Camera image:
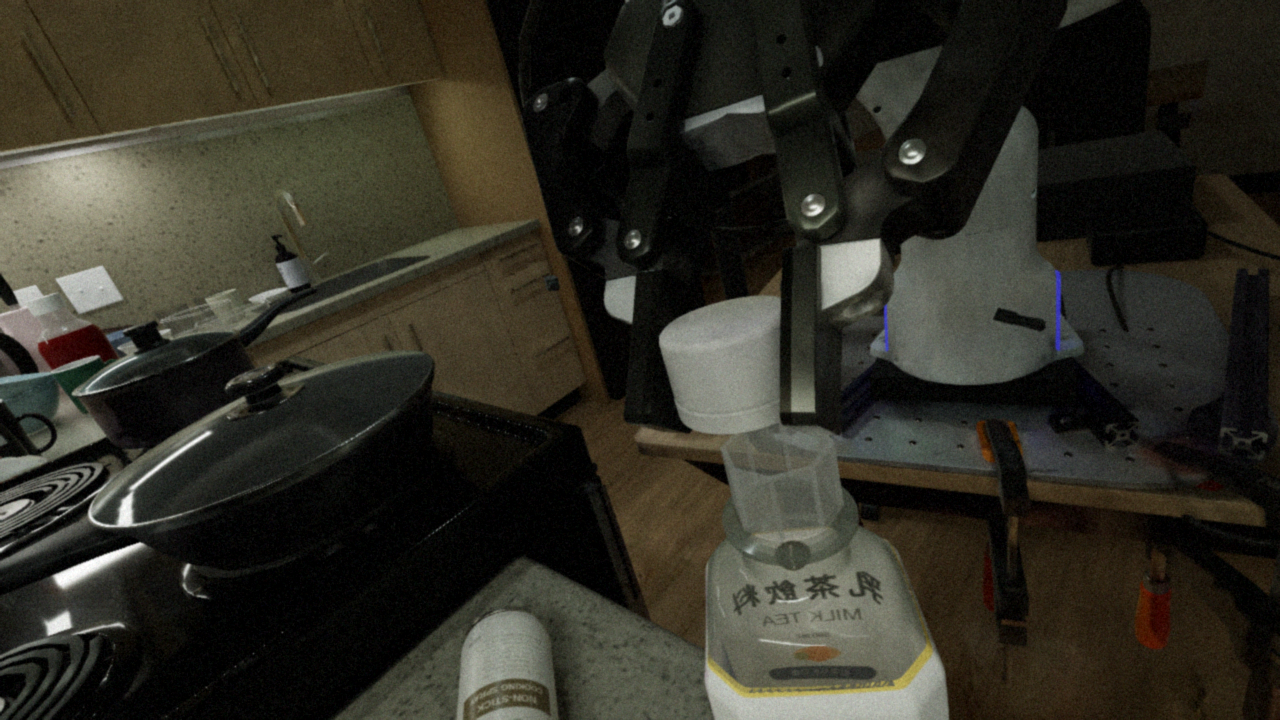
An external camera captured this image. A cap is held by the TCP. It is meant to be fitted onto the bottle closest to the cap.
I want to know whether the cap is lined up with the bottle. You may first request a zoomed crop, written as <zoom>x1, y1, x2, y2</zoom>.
<zoom>590, 310, 870, 590</zoom>
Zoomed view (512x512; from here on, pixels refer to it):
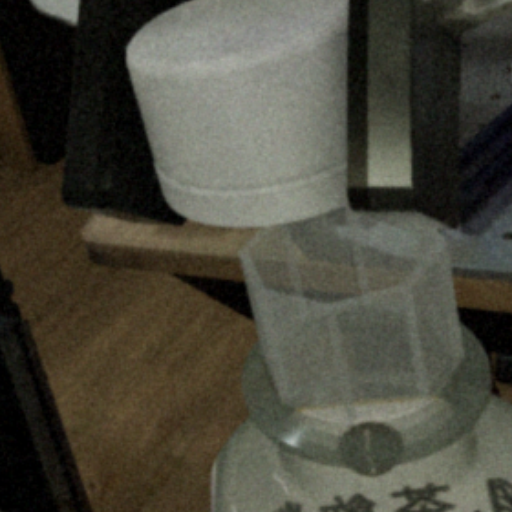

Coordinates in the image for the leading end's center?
(282, 167)

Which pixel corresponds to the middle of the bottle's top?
(338, 247)

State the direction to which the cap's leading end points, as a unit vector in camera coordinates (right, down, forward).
[0.30, 0.88, 0.36]

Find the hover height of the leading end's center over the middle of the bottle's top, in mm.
10.3

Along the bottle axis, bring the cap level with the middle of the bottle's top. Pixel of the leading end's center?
(295, 233)

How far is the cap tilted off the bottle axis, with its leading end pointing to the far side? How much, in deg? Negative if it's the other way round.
-0.8

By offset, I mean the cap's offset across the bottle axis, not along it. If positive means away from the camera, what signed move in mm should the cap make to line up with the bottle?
-4.8 mm

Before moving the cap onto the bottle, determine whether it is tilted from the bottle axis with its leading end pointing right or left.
Right

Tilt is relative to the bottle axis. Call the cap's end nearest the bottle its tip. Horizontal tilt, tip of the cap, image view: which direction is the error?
Right
